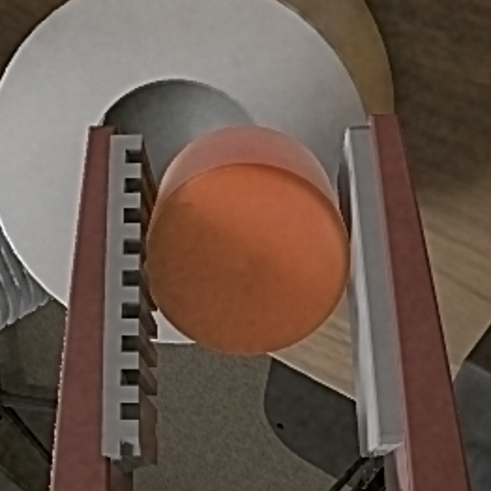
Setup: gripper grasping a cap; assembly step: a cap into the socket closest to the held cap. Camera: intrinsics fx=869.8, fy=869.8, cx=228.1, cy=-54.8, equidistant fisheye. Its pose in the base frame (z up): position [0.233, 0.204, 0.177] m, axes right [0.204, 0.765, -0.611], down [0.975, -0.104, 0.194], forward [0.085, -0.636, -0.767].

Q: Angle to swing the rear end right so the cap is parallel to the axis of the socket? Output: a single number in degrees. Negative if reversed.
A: +0.8
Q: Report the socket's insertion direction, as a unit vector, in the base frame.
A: [0.08, -0.64, -0.77]
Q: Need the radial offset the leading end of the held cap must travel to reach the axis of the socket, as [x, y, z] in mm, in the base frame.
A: [-4.3, -8.5, 6.6]
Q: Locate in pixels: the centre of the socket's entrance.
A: (177, 168)
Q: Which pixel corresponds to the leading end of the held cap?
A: (245, 211)
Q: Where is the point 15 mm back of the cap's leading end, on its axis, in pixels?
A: (246, 241)
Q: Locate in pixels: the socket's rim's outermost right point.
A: (268, 174)
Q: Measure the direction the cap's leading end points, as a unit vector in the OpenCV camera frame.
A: [0.01, 0.01, 1.00]
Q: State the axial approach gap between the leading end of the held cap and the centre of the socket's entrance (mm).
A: 18
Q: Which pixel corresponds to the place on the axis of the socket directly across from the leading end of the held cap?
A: (170, 198)
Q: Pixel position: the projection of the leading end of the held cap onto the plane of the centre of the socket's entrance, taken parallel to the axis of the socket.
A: (243, 179)
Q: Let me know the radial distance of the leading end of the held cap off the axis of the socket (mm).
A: 12
